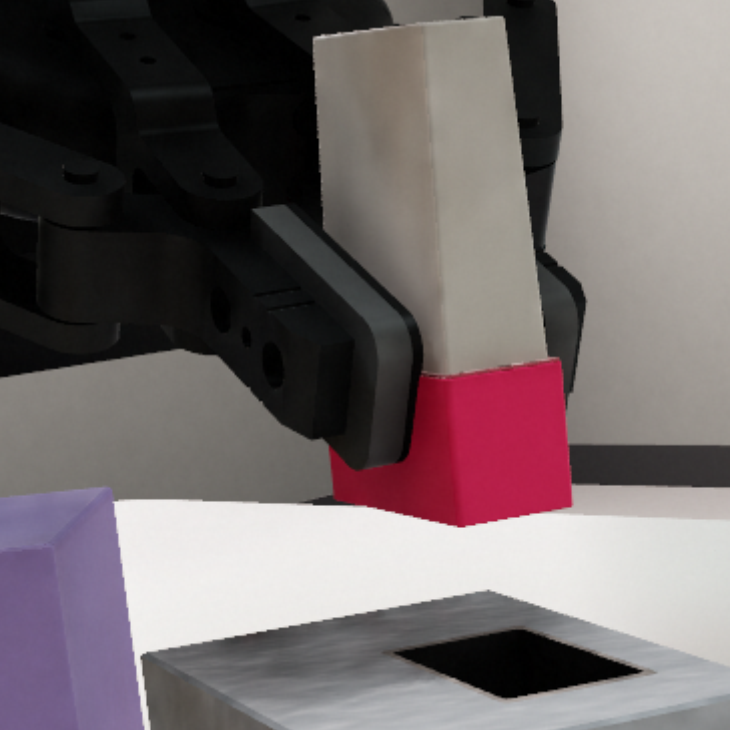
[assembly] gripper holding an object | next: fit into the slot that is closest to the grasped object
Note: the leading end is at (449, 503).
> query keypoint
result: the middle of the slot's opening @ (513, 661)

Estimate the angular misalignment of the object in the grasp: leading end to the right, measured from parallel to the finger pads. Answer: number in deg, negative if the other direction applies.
-1

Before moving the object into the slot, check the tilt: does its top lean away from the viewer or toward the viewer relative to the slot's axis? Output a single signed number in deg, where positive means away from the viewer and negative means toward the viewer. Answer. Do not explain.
-1

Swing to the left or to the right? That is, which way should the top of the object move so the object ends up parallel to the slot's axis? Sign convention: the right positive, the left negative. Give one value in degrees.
-1

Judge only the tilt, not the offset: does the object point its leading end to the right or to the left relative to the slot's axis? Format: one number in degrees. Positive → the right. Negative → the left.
-1

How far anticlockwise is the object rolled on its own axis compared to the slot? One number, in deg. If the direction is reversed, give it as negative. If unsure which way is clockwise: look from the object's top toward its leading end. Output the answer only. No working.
+6

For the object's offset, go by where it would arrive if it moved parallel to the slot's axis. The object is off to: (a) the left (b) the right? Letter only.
a

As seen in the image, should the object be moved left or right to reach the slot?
Right

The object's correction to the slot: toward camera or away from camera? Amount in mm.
Toward camera, 8.3 mm.

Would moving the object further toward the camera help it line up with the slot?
Yes
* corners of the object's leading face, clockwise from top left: (331, 499), (440, 480), (576, 506), (459, 528)
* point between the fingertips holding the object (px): (446, 365)
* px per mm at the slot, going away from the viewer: 1.6
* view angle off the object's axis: 81°
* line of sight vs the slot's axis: 78°
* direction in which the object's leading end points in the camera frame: [0.10, 0.97, 0.22]
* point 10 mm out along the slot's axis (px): (505, 588)
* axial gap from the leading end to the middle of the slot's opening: 21.0 mm
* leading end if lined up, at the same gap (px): (497, 507)
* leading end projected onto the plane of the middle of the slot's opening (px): (466, 654)
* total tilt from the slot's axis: 1°
